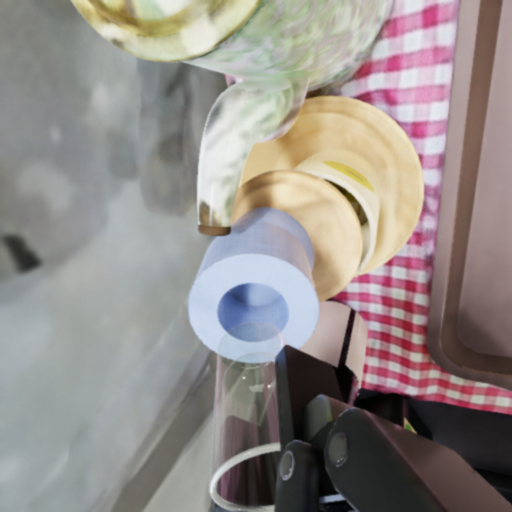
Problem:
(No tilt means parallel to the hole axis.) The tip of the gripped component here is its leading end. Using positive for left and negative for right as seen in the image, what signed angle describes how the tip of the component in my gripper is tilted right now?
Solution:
9.9°
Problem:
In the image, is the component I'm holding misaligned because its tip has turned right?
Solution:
No
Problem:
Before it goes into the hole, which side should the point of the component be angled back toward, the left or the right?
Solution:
It should be angled back toward the right.
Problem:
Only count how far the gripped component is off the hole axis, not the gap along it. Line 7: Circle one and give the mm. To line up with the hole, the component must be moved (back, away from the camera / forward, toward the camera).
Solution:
Forward, toward the camera, 2.6 mm
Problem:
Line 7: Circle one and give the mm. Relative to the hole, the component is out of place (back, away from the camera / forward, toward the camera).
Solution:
Back, away from the camera, 2.6 mm
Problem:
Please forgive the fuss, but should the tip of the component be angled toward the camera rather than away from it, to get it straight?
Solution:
No
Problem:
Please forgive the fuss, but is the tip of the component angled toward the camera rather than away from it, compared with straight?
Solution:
Yes
